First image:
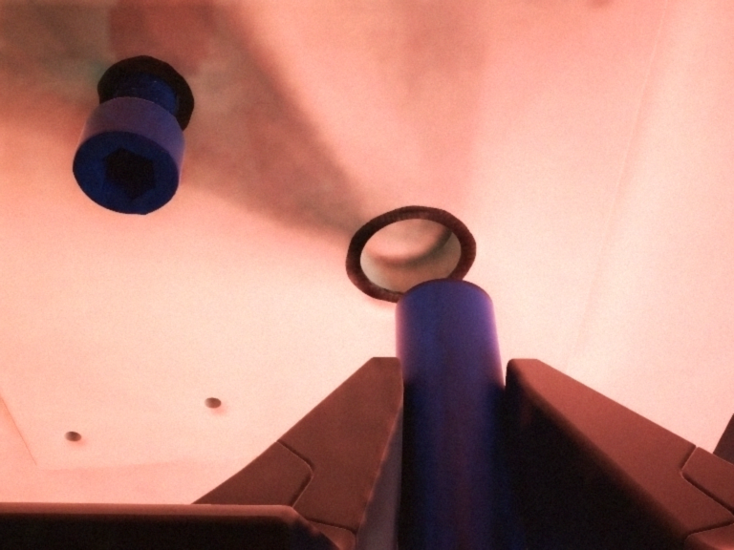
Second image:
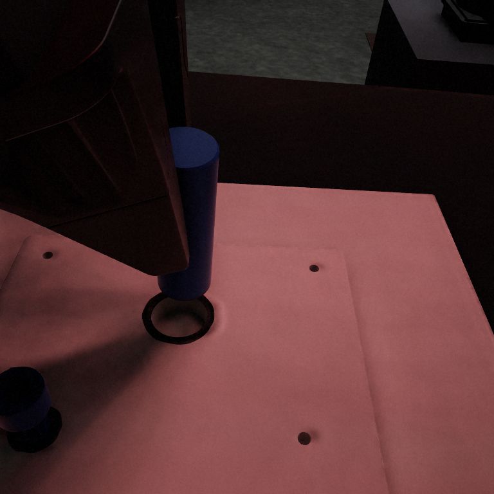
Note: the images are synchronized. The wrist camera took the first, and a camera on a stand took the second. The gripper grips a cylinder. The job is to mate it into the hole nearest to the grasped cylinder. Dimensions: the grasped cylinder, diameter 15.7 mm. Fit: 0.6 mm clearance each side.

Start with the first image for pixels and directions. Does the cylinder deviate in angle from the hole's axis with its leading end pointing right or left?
Right
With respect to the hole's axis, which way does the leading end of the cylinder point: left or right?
Right
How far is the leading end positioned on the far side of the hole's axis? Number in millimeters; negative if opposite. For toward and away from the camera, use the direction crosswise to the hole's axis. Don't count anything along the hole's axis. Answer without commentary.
2
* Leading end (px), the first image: x=444, y=310
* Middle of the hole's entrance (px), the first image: x=411, y=258
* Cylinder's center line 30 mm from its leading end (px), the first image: x=456, y=477
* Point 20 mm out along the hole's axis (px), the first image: x=427, y=347
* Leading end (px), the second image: x=184, y=280
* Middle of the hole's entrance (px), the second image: x=179, y=314
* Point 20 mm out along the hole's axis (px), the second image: x=177, y=268
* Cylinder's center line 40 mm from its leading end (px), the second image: x=184, y=177
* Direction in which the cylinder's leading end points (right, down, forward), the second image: [-0.09, 0.66, 0.75]
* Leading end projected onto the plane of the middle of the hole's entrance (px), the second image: x=185, y=304
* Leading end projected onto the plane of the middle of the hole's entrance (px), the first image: x=433, y=263
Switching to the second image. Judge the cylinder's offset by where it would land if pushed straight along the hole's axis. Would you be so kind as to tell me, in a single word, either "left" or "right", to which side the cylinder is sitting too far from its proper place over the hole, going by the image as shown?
right
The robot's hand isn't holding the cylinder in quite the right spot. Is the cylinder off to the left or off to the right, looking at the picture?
It's off to the right.
